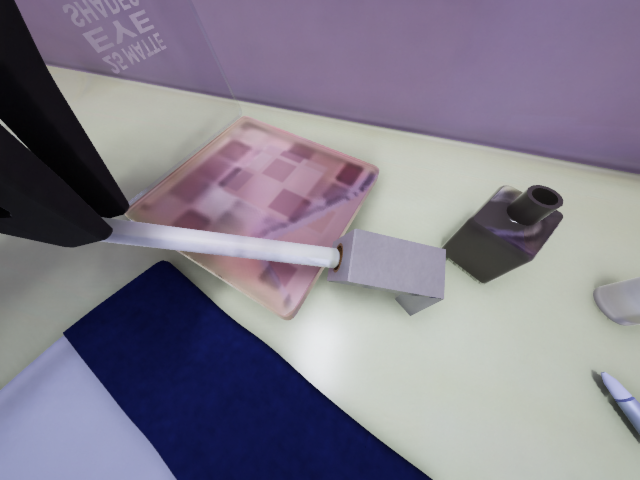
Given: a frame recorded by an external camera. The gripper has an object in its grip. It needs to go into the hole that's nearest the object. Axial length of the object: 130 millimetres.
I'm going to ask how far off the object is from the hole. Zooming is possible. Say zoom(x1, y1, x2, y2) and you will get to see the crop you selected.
zoom(260, 210, 370, 320)
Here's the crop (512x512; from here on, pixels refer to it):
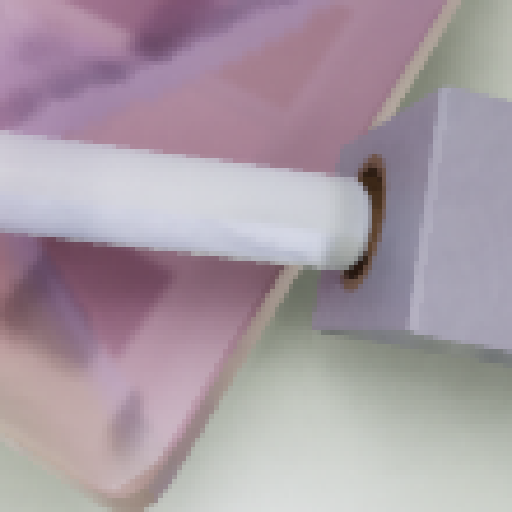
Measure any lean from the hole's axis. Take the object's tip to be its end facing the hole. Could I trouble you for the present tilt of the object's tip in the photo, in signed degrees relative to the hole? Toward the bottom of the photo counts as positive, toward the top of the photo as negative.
-4°
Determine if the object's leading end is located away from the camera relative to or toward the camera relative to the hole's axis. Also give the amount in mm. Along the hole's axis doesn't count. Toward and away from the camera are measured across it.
2 mm toward
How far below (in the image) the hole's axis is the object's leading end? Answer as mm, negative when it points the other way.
0
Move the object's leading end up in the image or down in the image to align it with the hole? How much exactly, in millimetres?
0 mm
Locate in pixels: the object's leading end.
(362, 226)
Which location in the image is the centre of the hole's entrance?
(361, 222)
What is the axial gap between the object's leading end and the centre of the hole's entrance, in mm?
0
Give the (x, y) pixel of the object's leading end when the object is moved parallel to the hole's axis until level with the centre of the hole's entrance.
(367, 227)
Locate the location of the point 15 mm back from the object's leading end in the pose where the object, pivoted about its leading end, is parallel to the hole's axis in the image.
(176, 188)
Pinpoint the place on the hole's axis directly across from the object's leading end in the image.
(357, 221)
